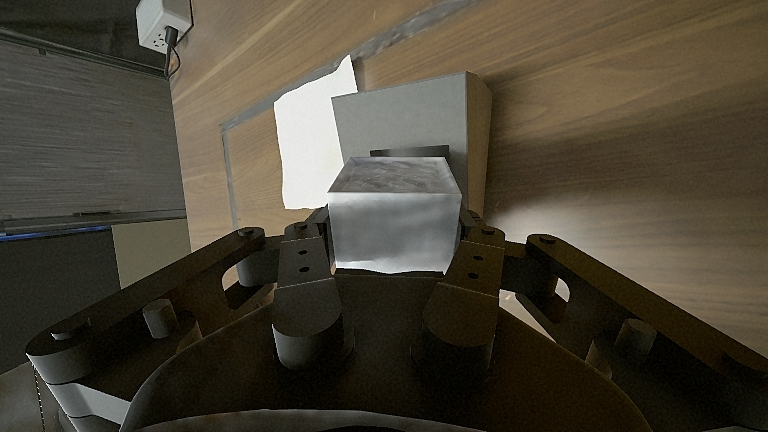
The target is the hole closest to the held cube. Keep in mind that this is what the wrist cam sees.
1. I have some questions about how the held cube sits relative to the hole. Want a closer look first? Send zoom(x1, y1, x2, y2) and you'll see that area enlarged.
zoom(300, 70, 520, 290)
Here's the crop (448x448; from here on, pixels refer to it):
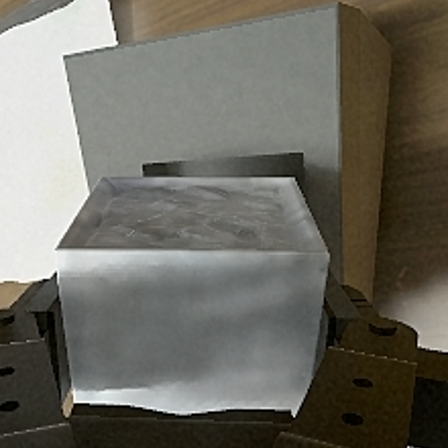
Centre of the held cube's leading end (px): [195, 260]
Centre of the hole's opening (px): [224, 238]
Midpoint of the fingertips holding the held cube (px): [192, 303]
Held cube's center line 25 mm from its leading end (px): [192, 301]
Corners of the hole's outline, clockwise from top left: [141, 163], [303, 151], [310, 314], [163, 305]
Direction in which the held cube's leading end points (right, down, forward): [0.07, -0.49, 0.87]
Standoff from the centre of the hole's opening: 25 mm
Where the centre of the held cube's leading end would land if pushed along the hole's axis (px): [224, 236]
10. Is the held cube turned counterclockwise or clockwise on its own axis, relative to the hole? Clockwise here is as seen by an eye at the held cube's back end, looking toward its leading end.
Clockwise
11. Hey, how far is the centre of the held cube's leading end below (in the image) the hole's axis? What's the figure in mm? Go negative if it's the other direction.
-1
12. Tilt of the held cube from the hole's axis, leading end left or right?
Left
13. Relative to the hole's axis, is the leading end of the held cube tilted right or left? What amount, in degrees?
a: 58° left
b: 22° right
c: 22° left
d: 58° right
c
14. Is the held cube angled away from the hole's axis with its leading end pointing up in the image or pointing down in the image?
Up
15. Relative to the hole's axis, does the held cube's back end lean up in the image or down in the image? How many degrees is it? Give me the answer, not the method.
4° down
